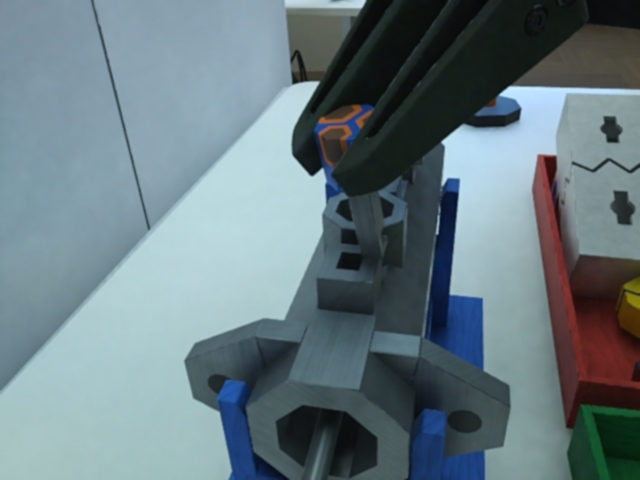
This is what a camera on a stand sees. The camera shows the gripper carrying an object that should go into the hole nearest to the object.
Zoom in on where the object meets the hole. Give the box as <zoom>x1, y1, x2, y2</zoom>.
<zoom>300, 160, 440, 300</zoom>
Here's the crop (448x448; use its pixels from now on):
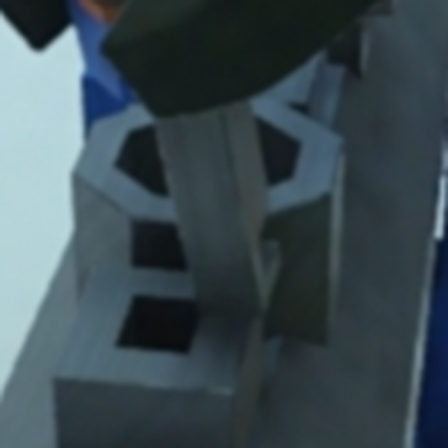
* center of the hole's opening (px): [160, 323]
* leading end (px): [240, 289]
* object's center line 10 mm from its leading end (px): [222, 203]
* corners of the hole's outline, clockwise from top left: [132, 293], [206, 300], [189, 355], [113, 348]
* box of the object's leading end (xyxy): [198, 258, 282, 321]
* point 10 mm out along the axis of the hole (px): [158, 228]
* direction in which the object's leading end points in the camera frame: [0.22, 0.75, 0.62]
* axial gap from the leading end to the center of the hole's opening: 1.7 mm
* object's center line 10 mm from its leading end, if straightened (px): [241, 192]
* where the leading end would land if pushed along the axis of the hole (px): [240, 304]

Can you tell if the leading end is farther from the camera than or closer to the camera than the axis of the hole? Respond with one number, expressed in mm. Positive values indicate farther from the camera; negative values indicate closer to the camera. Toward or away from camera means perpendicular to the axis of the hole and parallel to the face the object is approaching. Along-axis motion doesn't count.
3.0

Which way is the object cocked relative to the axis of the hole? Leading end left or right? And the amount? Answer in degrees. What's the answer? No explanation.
9 deg right

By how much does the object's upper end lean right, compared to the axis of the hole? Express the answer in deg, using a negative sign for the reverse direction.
-9

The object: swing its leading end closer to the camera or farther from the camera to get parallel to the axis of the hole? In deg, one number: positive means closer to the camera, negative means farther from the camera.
8

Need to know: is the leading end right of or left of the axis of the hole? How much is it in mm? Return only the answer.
7.2 mm right

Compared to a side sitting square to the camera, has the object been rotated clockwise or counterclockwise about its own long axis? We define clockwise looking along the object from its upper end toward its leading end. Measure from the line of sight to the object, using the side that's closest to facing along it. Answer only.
clockwise
